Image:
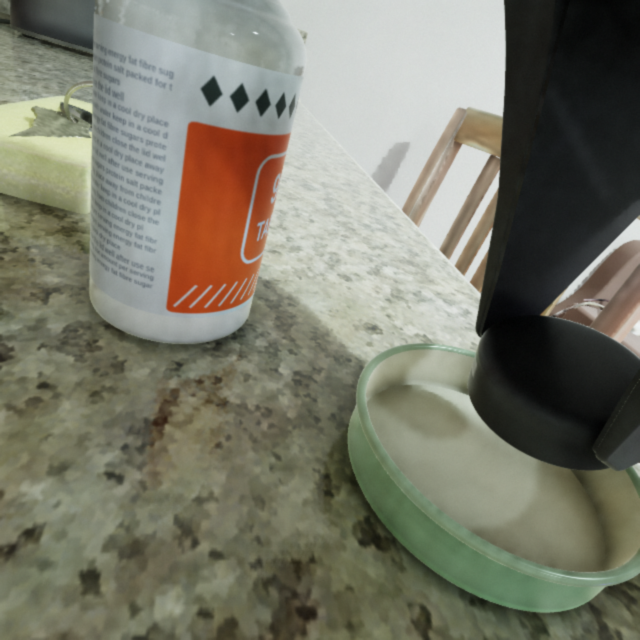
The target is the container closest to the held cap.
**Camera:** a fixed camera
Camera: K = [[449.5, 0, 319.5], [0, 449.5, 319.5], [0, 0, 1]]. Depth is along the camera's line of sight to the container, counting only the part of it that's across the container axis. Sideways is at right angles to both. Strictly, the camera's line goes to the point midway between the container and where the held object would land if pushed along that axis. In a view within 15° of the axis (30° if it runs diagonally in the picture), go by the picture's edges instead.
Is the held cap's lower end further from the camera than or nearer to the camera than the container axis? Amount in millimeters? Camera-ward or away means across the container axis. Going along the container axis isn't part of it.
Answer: Further, 11.7 mm
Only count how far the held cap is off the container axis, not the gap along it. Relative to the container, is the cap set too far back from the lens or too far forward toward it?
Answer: Too far back from the lens, 11.7 mm.
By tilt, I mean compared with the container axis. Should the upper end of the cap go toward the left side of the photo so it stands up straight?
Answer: No
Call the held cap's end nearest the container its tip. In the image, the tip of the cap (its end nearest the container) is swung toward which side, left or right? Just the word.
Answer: right
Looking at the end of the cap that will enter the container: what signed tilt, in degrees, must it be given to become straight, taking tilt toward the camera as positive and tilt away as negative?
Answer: 13°
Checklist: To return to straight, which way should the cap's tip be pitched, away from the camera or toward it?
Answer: The tip should be pitched 13° toward the camera.
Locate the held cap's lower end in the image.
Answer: (547, 403)
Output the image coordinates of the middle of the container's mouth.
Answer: (499, 430)
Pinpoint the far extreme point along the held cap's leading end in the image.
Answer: (570, 364)
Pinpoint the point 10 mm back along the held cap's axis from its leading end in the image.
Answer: (562, 374)
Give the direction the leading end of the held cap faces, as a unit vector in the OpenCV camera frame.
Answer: [-0.05, 0.80, 0.60]
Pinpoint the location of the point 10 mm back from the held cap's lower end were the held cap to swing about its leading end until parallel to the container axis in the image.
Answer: (568, 373)
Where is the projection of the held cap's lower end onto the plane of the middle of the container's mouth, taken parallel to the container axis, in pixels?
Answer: (533, 424)
